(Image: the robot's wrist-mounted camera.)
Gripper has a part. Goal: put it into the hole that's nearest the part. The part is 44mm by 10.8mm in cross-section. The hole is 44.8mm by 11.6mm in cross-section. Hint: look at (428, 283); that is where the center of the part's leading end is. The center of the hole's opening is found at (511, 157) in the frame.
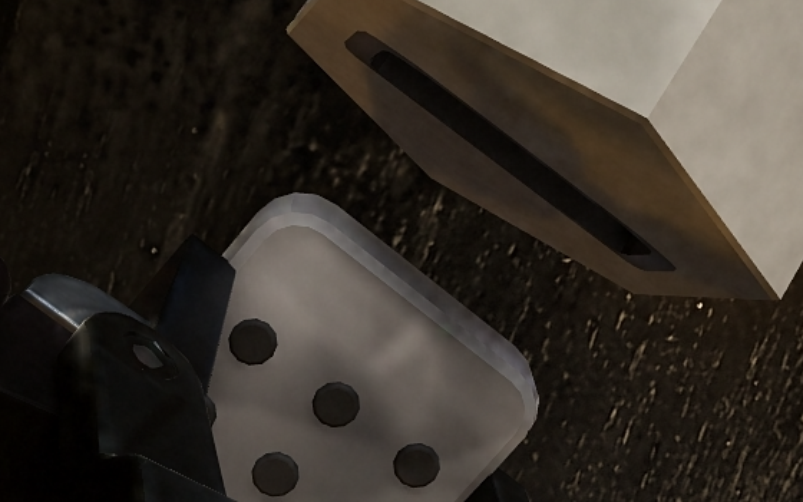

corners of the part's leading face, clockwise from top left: (311, 181), (537, 359), (546, 388), (306, 199)
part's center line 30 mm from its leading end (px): (278, 455)
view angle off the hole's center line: 74°
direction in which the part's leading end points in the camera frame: [0.64, -0.75, -0.13]
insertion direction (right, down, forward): [0.54, -0.80, 0.24]
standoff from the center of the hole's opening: 20 mm
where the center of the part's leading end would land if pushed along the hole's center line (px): (513, 153)
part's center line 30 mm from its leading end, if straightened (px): (291, 491)

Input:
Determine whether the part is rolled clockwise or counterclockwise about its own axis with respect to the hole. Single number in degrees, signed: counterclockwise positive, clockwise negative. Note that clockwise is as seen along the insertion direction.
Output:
+1

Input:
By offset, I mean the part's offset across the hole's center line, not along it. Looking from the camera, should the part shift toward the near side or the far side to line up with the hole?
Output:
Far side

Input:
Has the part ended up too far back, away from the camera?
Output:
No

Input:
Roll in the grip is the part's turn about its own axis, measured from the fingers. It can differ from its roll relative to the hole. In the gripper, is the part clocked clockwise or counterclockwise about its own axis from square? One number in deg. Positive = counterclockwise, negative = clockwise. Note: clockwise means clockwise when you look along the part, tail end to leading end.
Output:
+4

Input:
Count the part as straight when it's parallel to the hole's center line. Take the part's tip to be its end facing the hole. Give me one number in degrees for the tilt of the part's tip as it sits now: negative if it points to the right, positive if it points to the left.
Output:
-7°

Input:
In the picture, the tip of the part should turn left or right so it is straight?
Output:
left

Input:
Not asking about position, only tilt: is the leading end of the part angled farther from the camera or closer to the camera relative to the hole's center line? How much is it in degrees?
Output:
closer, 21°

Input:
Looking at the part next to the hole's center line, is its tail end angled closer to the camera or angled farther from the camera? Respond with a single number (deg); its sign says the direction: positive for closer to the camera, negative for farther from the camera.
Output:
-21
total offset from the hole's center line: 2 mm
